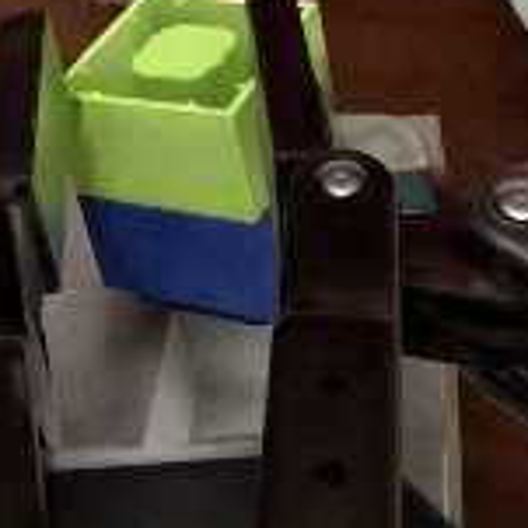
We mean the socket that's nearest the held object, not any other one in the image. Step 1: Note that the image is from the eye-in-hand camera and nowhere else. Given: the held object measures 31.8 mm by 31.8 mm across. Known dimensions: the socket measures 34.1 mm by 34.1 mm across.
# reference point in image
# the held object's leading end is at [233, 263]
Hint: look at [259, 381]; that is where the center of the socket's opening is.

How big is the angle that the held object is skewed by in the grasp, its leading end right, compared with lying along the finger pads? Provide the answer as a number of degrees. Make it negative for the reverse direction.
4.7
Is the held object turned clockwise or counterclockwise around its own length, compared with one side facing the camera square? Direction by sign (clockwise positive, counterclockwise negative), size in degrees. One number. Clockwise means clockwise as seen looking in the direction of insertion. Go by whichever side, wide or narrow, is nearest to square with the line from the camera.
33.8
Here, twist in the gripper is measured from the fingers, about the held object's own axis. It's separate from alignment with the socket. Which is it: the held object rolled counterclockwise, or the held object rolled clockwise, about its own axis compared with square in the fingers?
clockwise
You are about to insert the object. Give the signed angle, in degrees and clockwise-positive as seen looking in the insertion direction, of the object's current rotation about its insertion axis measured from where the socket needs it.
+18.3°
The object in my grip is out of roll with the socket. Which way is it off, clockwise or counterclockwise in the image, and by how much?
Clockwise, by 18.3°.
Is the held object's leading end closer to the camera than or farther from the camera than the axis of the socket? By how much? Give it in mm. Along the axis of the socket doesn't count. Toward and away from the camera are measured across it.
farther, 19.2 mm
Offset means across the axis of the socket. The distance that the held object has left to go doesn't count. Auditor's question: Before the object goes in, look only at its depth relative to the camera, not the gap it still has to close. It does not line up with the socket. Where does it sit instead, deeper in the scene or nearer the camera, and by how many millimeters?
Deeper in the scene, 19.2 mm
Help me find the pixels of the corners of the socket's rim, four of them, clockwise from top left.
[173, 310], [371, 302], [364, 467], [137, 467]
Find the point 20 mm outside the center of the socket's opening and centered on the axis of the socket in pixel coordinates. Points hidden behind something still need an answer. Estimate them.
[236, 286]
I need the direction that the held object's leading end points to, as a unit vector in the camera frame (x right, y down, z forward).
[0.23, 0.86, 0.46]
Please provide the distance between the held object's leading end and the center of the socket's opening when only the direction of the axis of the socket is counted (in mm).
8.6 mm
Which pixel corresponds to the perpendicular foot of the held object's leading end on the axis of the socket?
[249, 341]
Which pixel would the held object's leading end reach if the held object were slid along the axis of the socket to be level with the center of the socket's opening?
[243, 301]
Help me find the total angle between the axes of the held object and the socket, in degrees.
1.0°
